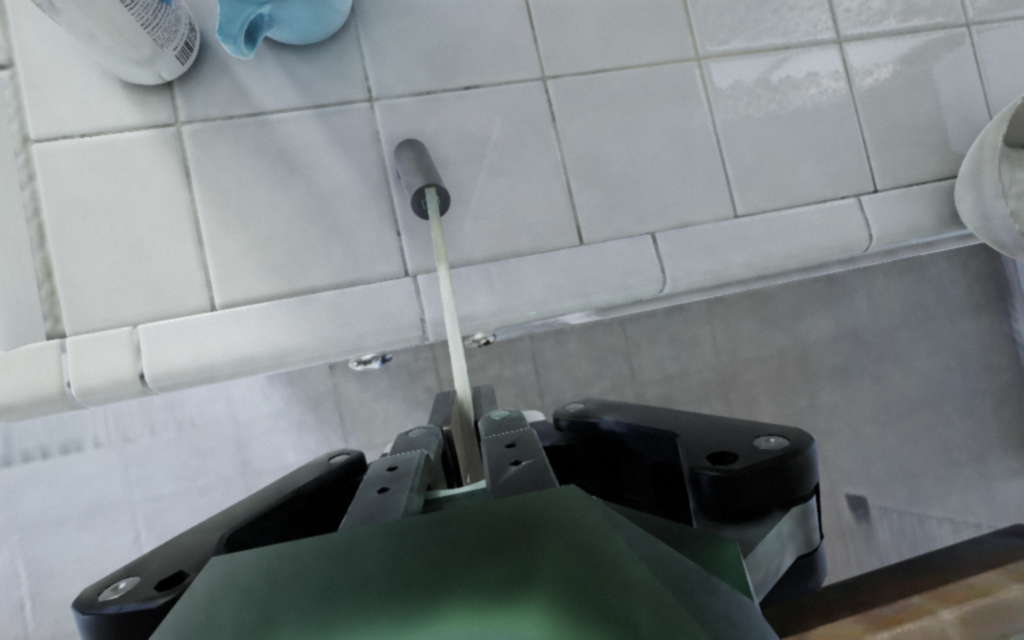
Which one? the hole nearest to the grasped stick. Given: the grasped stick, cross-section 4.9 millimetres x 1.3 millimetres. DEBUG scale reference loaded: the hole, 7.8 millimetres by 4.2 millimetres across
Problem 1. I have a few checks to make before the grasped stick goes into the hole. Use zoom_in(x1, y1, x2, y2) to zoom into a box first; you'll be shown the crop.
zoom_in(380, 140, 480, 240)
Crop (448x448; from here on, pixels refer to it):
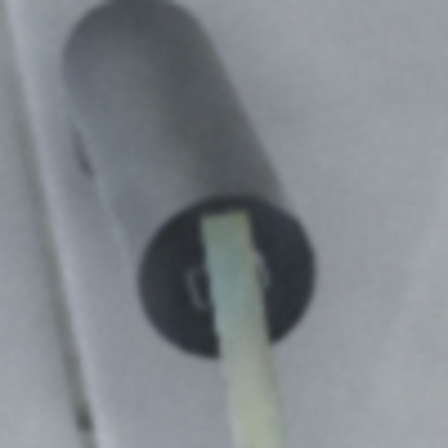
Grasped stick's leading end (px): x=224, y=219
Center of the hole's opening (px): x=228, y=279
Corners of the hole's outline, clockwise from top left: x=188, y=274, x=256, y=251, x=267, y=284, x=200, y=307
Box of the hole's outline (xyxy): [188, 251, 267, 307]
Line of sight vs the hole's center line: 27.8°
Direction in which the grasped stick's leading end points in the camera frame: [-0.19, -0.72, 0.66]
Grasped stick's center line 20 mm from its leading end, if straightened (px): x=262, y=304
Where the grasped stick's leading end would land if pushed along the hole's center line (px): x=217, y=201
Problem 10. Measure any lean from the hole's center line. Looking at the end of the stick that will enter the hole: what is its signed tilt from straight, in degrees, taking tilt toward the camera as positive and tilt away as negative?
5.9°
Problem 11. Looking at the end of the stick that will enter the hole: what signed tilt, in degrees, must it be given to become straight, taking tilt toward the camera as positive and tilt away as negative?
-5.9°
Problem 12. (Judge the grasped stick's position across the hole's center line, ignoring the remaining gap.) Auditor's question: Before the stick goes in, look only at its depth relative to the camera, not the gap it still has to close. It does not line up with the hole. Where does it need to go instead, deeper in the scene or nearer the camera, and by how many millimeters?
Deeper in the scene, 9.0 mm
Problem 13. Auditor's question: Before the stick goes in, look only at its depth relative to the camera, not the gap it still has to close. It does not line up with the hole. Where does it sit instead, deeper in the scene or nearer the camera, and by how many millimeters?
Nearer the camera, 9.0 mm
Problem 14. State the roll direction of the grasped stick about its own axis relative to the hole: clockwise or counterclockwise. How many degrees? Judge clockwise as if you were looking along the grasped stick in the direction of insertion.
6.2° clockwise
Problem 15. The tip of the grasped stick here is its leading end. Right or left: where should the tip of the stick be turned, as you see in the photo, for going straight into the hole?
left
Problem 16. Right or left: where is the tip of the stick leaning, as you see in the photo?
right
